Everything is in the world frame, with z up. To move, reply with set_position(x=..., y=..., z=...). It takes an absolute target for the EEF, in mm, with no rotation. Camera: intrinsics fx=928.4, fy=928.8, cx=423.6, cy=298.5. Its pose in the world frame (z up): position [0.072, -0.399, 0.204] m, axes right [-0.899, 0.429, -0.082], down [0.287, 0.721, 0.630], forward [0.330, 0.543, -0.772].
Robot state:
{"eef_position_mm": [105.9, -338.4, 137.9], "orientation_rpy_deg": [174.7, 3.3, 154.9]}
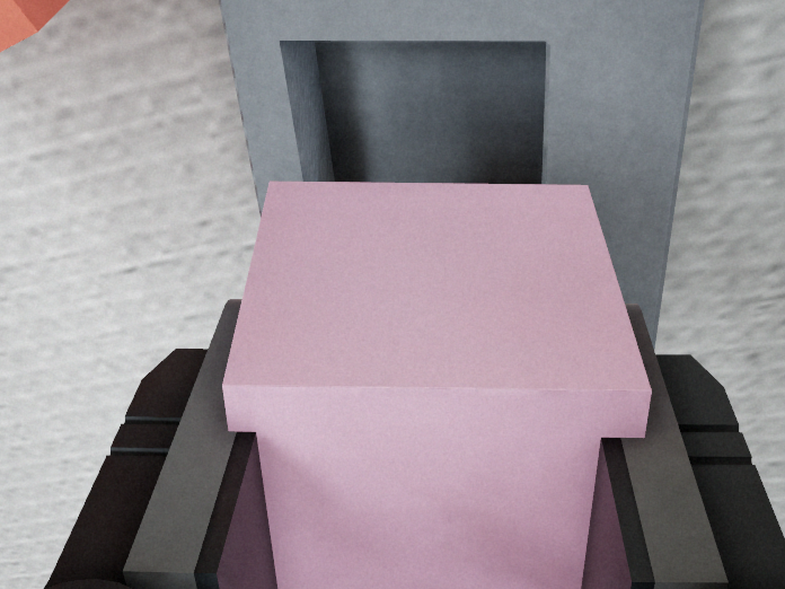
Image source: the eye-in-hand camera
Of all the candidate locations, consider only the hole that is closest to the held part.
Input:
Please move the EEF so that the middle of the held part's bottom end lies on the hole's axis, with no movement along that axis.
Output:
set_position(x=109.6, y=-340.7, z=137.9)
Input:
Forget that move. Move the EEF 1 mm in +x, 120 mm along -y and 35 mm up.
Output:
set_position(x=106.9, y=-458.4, z=172.9)
